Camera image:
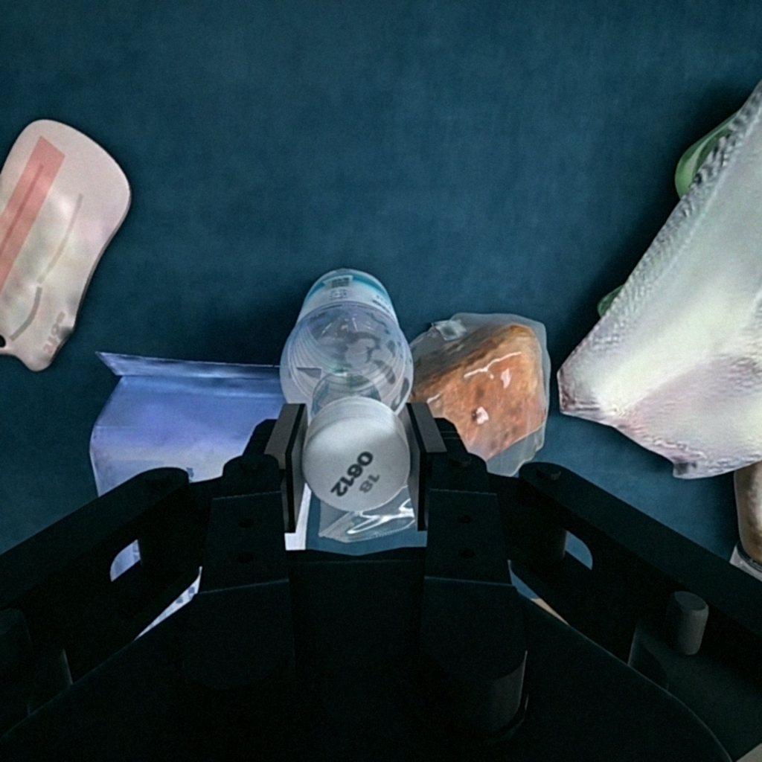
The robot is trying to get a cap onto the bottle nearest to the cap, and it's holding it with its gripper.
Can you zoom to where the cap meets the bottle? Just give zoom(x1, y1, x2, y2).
zoom(250, 290, 470, 510)
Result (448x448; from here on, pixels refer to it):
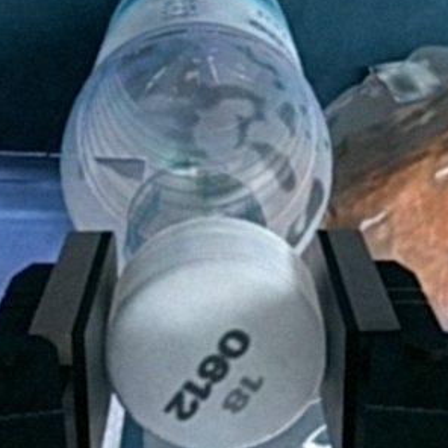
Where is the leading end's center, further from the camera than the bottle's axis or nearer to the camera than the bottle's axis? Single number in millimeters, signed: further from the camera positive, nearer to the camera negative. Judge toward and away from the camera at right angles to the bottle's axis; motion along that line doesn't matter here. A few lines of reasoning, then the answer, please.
Leading end at (215, 307), bottle at (195, 263)
Gap along the axis ≈ 23.4 mm
Pushed straight on, it lands at (213, 241)
Its miss has a component of 21.5 px nearer to the camera
Scale that way ≈ 5.27 px/mm
Offset = 21.5 / 5.27 = 4.1 mm
So: -4.1
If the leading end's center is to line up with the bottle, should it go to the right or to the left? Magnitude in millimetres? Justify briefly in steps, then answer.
Leading end at (215, 307), bottle at (195, 263)
Gap along the axis ≈ 23.4 mm
Pushed straight on, it lands at (213, 241)
Its miss has a component of 18.2 px to the right
Scale that way ≈ 5.81 px/mm
Offset = 18.2 / 5.81 = 3.1 mm
So: 3.1 mm left
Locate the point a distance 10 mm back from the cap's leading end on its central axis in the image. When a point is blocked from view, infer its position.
(215, 340)
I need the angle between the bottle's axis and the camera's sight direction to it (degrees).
26
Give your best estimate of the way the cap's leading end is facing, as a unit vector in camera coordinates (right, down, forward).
[-0.05, -0.36, 0.93]
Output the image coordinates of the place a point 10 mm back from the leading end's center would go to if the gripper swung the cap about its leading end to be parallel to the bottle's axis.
(216, 341)
